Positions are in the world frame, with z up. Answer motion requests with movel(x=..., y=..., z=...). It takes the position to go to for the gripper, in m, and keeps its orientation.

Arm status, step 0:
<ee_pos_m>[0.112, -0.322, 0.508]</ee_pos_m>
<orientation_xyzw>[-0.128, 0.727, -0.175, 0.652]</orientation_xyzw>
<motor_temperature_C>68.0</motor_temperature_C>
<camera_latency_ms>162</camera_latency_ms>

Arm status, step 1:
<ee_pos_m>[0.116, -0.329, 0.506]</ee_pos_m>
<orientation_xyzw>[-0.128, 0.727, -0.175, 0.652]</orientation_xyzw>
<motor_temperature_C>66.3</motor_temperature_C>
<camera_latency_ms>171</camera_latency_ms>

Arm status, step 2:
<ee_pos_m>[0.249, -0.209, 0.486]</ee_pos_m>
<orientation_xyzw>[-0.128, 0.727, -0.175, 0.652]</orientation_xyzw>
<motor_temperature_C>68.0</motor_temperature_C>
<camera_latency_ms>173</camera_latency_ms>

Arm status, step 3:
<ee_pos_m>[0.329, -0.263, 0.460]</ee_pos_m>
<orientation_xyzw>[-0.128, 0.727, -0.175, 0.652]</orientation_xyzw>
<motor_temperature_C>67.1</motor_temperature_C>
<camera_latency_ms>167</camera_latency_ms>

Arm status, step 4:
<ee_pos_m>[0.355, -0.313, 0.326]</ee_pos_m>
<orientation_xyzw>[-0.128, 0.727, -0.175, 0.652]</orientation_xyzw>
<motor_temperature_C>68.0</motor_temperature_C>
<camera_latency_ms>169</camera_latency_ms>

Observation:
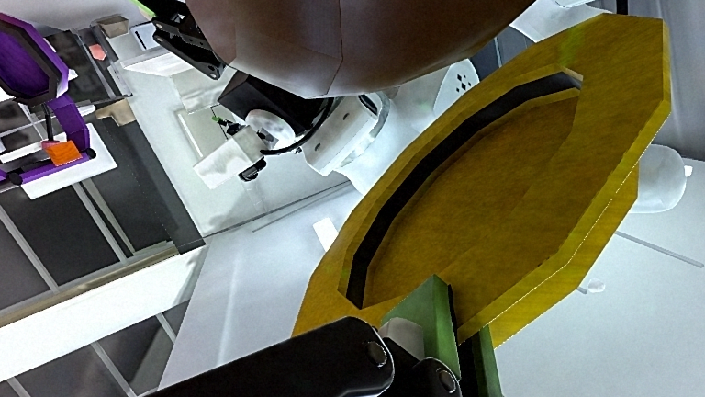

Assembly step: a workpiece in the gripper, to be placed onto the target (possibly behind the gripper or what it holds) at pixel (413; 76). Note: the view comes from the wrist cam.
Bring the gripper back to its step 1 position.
movel(x=0.116, y=-0.329, z=0.506)

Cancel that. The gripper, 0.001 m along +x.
movel(x=0.356, y=-0.313, z=0.326)
